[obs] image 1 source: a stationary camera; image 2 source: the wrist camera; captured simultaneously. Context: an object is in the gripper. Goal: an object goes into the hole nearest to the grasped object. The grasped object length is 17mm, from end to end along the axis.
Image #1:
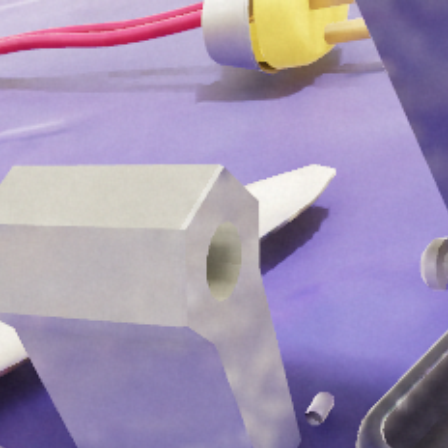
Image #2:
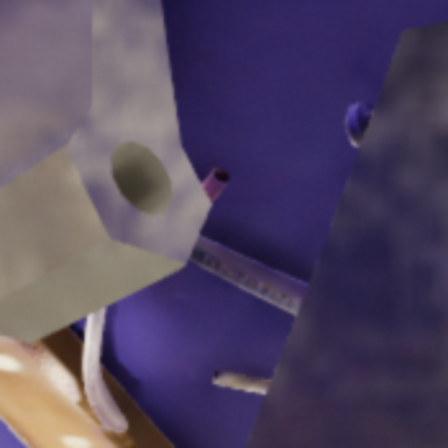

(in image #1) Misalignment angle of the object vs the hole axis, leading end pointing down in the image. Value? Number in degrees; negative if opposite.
3
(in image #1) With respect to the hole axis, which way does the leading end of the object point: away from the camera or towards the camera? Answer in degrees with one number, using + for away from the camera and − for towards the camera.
9
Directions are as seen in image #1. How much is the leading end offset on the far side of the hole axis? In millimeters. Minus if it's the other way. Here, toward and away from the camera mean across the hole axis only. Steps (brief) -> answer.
Image #1: leading end at (428, 264), hole at (224, 261)
Image #2: leading end at (354, 130), hole at (142, 177)
Let g be the gap along the axis, d the offset away from image #1's camera, and s the offset downward in image #1
s ≈ -0.6 mm
In image #1 it looks 20.0 mm out along the axis: 0.9 g + 0.44 d = 20.0
In image #2 it looks 7.2 mm across the axis (down is positive): -0.99 d - 0.13 s = 7.2
Solving: g = 25.7 mm, d = -7.2 mm
Final answer: -7.2
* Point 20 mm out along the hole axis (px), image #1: (394, 269)
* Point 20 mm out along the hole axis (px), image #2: (271, 98)
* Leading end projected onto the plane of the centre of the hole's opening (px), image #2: (179, 231)
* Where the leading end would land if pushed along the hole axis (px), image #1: (196, 254)
